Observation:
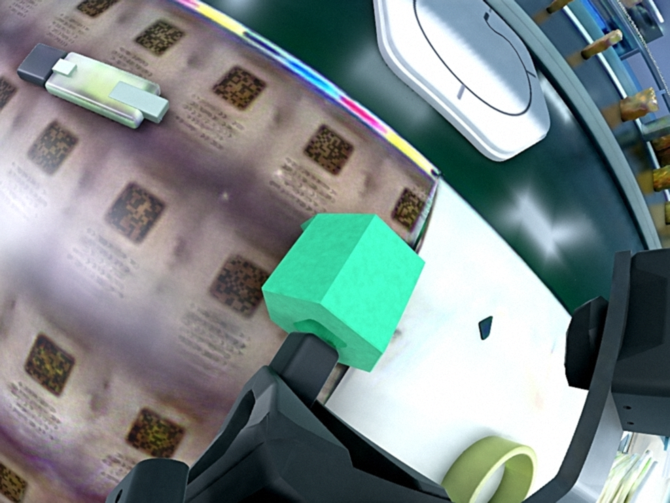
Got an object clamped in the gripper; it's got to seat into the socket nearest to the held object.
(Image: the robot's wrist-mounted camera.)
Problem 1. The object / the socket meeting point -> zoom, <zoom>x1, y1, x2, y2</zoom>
<zoom>270, 290, 380, 400</zoom>
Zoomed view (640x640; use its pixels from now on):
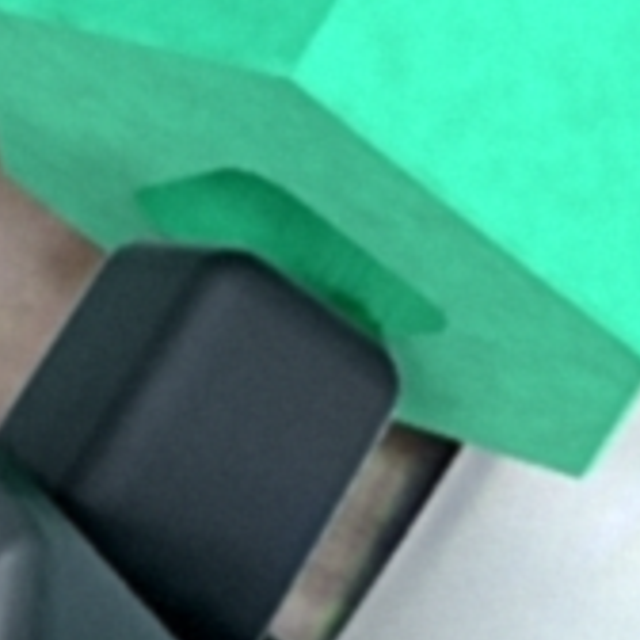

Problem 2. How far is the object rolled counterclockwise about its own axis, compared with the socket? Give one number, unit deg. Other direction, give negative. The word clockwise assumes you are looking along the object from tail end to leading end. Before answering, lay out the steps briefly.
Across its leading end, its midline runs from (183, 227) to (353, 351)
Matched to the socket, that would run from (180, 227) to (357, 352)
So it's rolled about 4° clockwise
So: -4

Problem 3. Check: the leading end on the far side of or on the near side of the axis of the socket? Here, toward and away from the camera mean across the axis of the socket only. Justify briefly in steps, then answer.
Leading end at (270, 291), socket at (283, 260)
Gap along the axis ≈ 1.2 mm
Pushed straight in, it lands at (279, 277)
Its miss has a component of 17.5 px to the far side
Scale that way ≈ 4.14 px/mm
Offset = 17.5 / 4.14 = 4.2 mm
So: far side

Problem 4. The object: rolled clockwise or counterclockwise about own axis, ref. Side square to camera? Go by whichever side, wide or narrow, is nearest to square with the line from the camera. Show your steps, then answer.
Across its leading end, its midline runs from (183, 227) to (353, 351)
Square to the camera, that would run from (171, 232) to (370, 349)
So it's rolled about 25° clockwise
So: clockwise

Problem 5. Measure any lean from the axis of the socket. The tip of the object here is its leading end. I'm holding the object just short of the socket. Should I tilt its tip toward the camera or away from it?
Away from the camera.

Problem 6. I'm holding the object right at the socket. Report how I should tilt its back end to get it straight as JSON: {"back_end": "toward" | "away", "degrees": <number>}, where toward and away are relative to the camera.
{"back_end": "toward", "degrees": 5}

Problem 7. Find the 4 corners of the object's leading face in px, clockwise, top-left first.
(127, 223), (247, 232), (426, 363), (289, 340)

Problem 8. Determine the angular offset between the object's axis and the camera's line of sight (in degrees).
78°

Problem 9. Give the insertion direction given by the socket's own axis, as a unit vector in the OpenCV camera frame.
[0.47, -0.71, 0.52]

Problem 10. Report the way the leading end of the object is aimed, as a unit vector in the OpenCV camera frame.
[0.48, -0.75, 0.45]
